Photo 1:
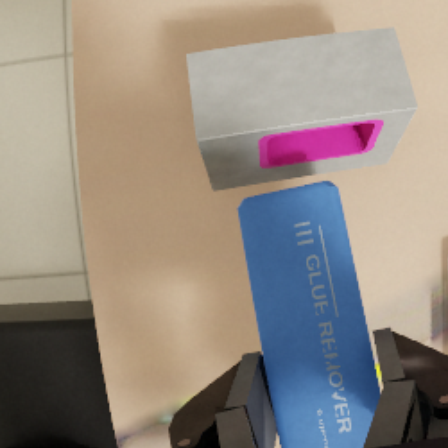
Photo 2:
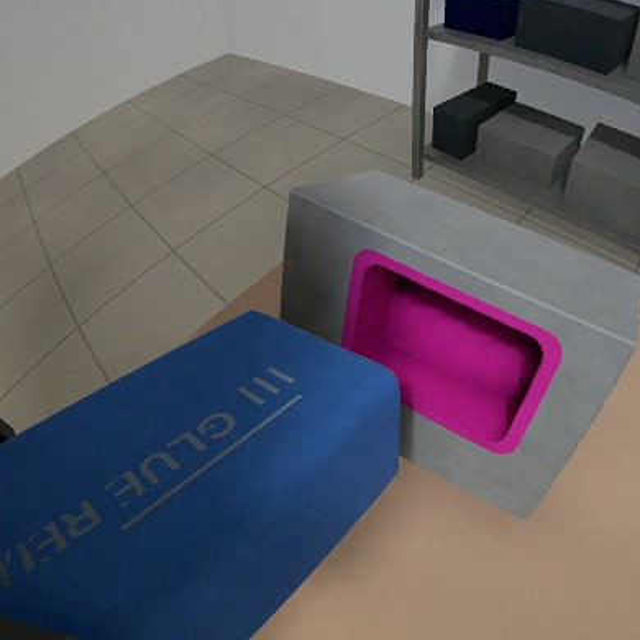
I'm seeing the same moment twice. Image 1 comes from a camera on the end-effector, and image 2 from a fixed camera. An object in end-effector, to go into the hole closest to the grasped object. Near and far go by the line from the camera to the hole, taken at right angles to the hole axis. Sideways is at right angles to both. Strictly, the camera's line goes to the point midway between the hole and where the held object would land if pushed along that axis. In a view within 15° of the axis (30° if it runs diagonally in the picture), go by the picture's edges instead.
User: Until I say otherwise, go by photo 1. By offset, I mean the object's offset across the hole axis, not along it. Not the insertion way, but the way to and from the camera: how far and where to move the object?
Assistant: 4 mm closer to the camera
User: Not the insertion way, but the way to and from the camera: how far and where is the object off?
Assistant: 4 mm too far from the camera
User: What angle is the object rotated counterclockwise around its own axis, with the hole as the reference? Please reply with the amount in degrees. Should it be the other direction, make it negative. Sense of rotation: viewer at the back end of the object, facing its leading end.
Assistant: +10
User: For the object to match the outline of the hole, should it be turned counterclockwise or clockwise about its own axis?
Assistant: Clockwise
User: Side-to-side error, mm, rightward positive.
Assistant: -14 mm
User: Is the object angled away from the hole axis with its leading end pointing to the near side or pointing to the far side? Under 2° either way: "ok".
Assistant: ok
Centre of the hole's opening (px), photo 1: [319, 144]
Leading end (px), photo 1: [289, 196]
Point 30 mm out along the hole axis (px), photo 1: [336, 225]
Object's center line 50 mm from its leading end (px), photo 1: [316, 337]
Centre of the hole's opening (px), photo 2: [434, 358]
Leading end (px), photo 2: [326, 386]
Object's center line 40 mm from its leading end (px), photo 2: [151, 521]
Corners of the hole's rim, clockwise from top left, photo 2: [366, 257], [549, 343], [500, 447], [349, 365]
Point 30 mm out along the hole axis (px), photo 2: [338, 453]
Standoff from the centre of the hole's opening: 15 mm
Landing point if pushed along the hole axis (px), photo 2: [373, 350]
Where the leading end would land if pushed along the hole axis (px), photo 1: [282, 156]
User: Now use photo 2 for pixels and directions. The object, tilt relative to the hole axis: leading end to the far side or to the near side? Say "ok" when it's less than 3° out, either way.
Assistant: ok
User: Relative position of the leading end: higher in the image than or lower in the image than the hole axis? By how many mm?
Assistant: Higher, 9 mm
